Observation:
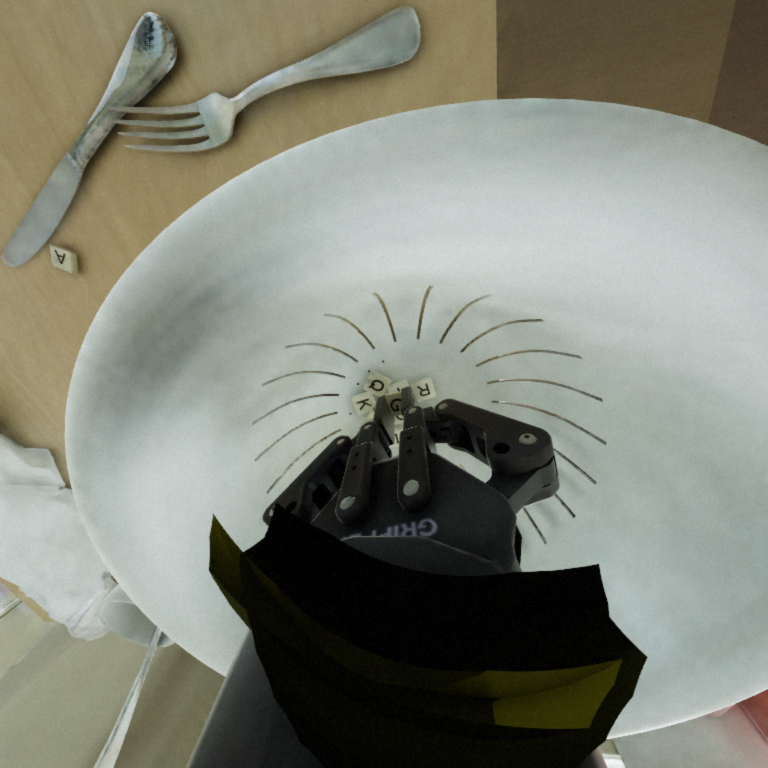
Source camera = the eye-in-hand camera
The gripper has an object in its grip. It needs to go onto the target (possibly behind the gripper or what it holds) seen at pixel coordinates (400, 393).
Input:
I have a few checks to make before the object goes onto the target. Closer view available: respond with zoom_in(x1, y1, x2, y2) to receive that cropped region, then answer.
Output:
zoom_in(360, 350, 460, 450)
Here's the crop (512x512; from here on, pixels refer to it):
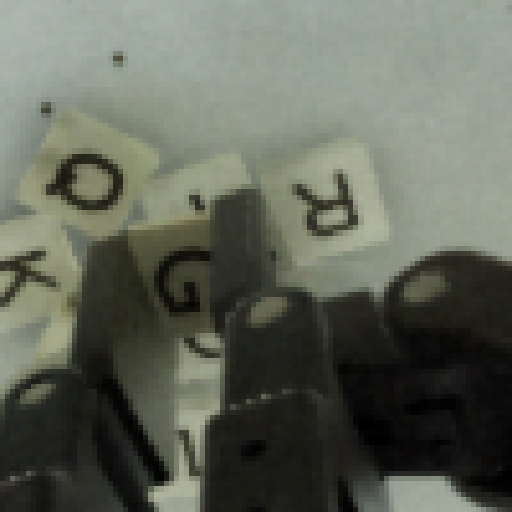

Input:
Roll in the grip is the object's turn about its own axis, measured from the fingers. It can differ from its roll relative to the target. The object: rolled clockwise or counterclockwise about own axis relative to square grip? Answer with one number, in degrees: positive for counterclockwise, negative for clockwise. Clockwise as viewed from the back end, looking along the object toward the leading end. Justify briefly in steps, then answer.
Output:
Across its leading end, its midline runs from (137, 280) to (253, 260)
Square in the fingers, that would run from (140, 289) to (250, 250)
So it's rolled about 10° clockwise
=> -10

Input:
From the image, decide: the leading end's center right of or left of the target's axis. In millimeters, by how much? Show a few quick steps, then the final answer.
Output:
Leading end at (194, 270), target at (206, 222)
Gap along the axis ≈ 20.0 mm
Pushed straight on, it lands at (197, 222)
Its miss has a component of 8.8 px left
Scale that way ≈ 5.74 px/mm
Offset = 8.8 / 5.74 = 1.5 mm
=> 1.5 mm left
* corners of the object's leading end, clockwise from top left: (124, 224), (241, 203), (265, 316), (149, 335)
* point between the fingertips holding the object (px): (192, 265)
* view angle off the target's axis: 22°
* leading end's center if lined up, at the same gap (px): (204, 271)
